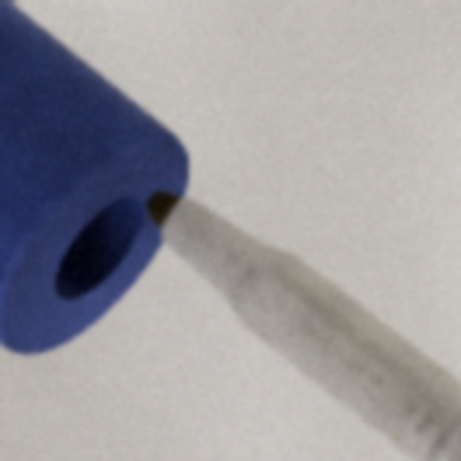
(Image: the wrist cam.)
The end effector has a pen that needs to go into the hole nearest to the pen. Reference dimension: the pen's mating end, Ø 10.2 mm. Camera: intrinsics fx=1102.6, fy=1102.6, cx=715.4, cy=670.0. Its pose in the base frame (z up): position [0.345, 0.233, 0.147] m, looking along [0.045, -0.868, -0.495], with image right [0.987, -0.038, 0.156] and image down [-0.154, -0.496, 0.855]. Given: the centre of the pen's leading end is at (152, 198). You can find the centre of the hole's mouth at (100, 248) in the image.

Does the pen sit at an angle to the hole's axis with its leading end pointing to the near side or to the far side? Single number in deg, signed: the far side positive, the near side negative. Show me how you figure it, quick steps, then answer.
Leading end at (152, 198)
20 mm back along its center line: (350, 352)
If it were straight, that would be at (350, 354)
The difference has a component of 0.8 px to the near side
At about 1.95 px/mm, that's 0.8 / 1.95 = 0.4 mm
Its tail end leans asin(0.4 / 20) = 1° that way, so its leading end points to the far side
Answer: 1
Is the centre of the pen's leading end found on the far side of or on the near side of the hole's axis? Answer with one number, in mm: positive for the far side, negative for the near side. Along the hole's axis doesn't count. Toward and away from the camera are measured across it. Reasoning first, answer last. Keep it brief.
Leading end at (152, 198), hole at (100, 248)
Gap along the axis ≈ 2.4 mm
Pushed straight in, it lands at (126, 178)
Its miss has a component of 23.4 px to the near side
Scale that way ≈ 4.73 px/mm
Offset = 23.4 / 4.73 = 4.9 mm
Answer: -4.9
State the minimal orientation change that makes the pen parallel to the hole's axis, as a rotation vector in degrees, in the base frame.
[1, 0, -1]
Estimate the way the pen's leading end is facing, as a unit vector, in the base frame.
[-0.68, 0.52, -0.51]
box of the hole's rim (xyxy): [55, 196, 144, 299]
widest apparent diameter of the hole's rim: 126 px
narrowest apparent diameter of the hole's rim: 51 px
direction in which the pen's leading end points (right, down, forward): [-0.77, -0.59, -0.23]
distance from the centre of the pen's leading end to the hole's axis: 7.9 mm
